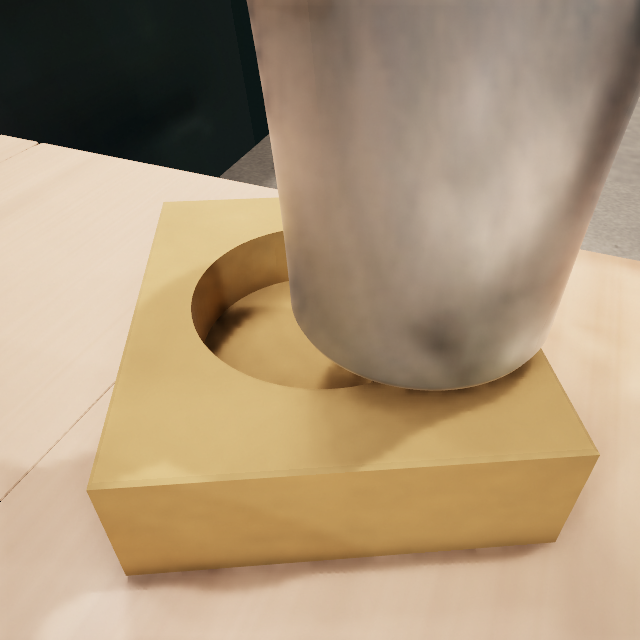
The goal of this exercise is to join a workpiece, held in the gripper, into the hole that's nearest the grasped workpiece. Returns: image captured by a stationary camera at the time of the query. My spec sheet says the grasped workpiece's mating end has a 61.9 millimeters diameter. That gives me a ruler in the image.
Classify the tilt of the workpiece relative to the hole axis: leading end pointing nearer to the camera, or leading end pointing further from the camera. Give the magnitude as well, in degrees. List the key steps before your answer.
If it were straight, the workpiece would be seen about 52° from end-on
It's seen about 52° from end-on
Its rear end leans 52 - 52 = 0°
=> 0°
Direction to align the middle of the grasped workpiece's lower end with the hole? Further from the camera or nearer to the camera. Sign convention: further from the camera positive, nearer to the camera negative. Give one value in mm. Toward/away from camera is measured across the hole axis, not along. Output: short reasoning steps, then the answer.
Leading end at x=417, y=302, hole at x=320, y=294
Gap along the axis ≈ 4.5 mm
Pushed straight in, it lands at x=415, y=317
Its miss has a component of 17.1 px nearer to the camera
Scale that way ≈ 2.48 px/mm
Offset = 17.1 / 2.48 = 6.9 mm
=> 6.9
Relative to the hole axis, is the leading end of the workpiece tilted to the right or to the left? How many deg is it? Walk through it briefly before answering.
Leading end at x=417, y=302
50 mm back along its center line: x=441, y=88
If it were straight, that would be at x=446, y=89
The difference has a component of 4.8 px to the left
At about 5.51 px/mm, that's 4.8 / 5.51 = 0.9 mm
Its rear end leans asin(0.9 / 50) = 1° that way, so its leading end points to the right
=> 1° right
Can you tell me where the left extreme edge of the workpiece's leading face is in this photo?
x=294, y=296
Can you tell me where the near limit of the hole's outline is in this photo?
x=304, y=388
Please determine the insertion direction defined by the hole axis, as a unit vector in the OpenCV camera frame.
[0.00, 0.76, 0.64]
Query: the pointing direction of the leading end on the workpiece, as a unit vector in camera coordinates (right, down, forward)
[0.02, 0.77, 0.64]
